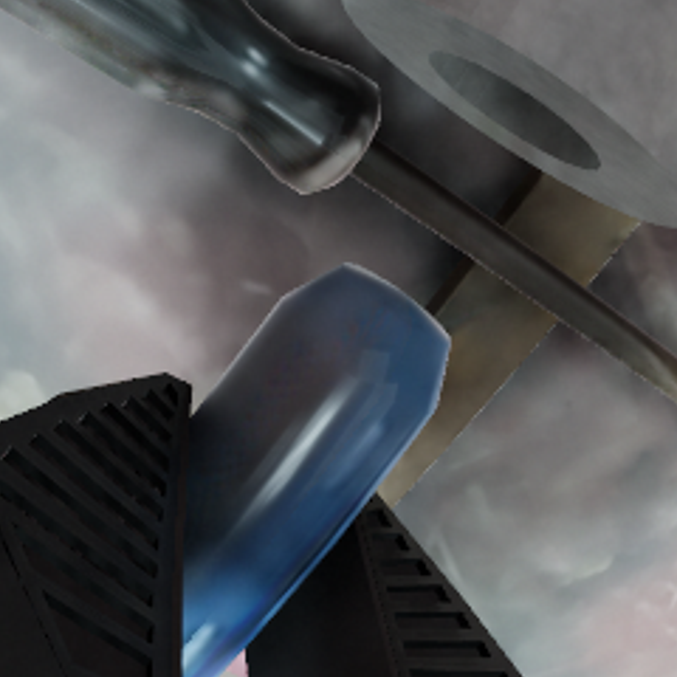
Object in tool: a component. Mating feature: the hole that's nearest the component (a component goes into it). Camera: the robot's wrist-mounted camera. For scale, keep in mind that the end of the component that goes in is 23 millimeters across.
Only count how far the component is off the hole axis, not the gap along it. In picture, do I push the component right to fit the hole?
No
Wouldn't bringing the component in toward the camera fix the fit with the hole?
No
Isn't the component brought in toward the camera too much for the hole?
Yes
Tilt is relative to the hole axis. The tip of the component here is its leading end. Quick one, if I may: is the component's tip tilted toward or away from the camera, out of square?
Toward
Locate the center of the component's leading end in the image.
x=404, y=293
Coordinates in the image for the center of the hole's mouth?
x=513, y=111
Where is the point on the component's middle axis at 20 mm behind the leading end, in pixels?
x=308, y=419
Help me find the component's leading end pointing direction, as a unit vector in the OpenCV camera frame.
[0.58, -0.79, -0.20]
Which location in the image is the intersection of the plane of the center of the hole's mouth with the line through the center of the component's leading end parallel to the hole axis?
x=524, y=113
